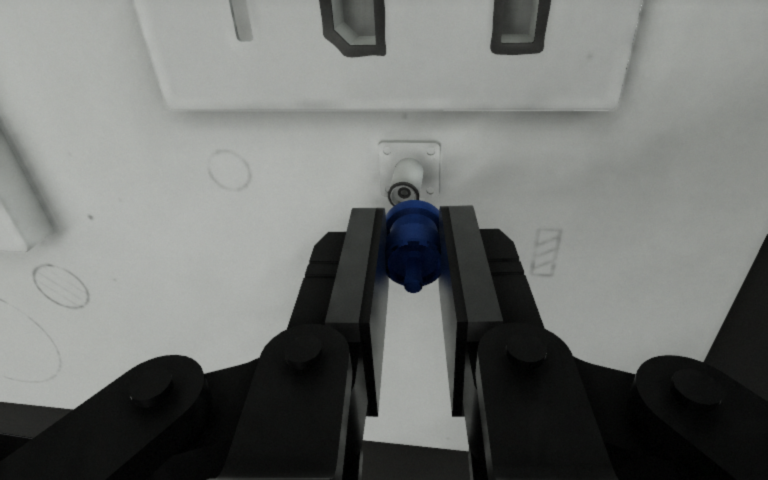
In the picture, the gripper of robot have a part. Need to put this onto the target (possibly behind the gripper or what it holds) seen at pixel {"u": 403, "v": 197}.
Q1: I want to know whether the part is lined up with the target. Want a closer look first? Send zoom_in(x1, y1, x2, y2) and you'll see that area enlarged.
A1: zoom_in(330, 170, 510, 350)
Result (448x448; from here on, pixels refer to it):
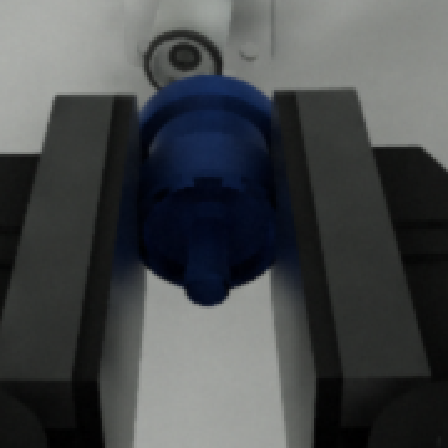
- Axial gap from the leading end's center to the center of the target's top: 13 mm
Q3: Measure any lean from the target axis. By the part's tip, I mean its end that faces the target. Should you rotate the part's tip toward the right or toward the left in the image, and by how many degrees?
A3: Toward the right, 6°
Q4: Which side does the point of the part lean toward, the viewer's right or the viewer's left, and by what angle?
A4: The viewer's left, 6°
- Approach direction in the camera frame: [0.14, -0.56, 0.82]
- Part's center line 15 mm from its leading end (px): x=210, y=234
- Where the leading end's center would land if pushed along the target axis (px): x=220, y=70
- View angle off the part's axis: 34 deg
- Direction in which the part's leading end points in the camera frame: [0.05, -0.59, 0.81]
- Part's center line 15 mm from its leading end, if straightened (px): x=192, y=230
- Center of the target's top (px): x=182, y=67
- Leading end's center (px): x=208, y=136
